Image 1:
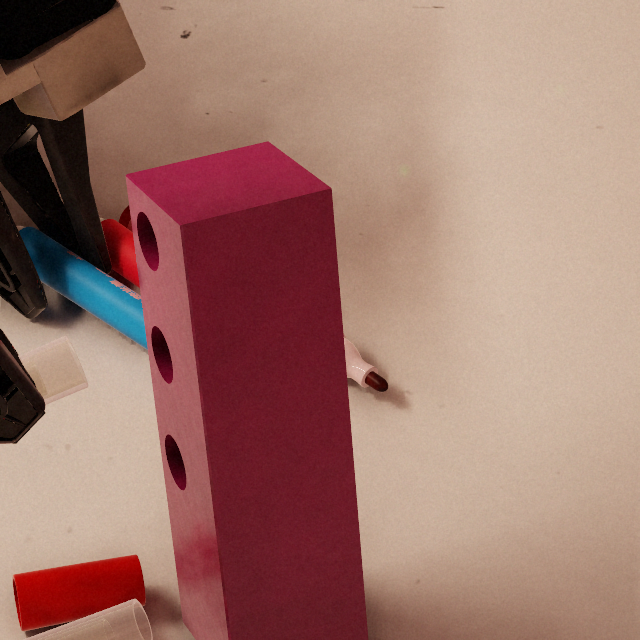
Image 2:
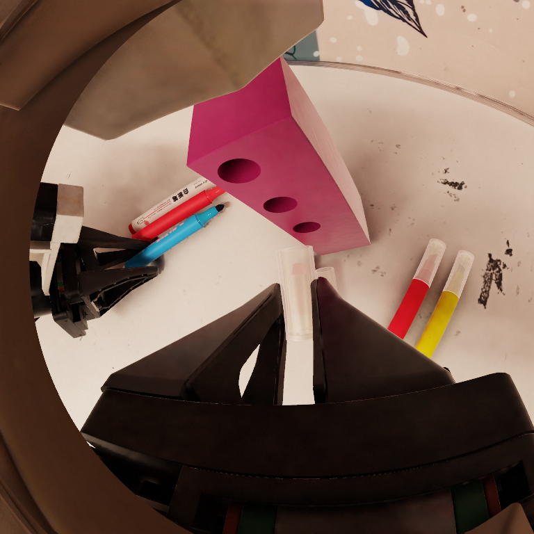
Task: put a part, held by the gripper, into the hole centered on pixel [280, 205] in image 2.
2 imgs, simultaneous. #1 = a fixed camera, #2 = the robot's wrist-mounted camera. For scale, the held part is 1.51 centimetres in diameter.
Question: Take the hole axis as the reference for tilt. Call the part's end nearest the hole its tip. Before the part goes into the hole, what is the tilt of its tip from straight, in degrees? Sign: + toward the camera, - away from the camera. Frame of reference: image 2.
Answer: +12.0°
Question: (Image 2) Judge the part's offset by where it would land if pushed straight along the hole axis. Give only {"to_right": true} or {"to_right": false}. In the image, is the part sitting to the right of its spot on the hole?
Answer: {"to_right": true}
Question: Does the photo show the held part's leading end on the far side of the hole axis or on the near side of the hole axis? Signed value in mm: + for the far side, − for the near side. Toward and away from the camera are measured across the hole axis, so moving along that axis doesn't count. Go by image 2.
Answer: -11.5
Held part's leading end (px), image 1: (77, 361)
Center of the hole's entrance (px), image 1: (162, 354)
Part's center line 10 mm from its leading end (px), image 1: (42, 376)
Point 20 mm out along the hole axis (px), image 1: (93, 373)
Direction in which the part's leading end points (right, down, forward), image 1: [0.90, -0.39, 0.20]
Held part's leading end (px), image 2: (294, 248)
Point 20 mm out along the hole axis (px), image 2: (284, 244)
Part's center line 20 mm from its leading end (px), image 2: (299, 297)
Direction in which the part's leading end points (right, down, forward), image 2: [-0.11, -0.99, 0.05]
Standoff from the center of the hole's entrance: 26.3 mm
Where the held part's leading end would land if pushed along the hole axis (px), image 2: (287, 192)
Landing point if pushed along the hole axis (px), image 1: (168, 336)
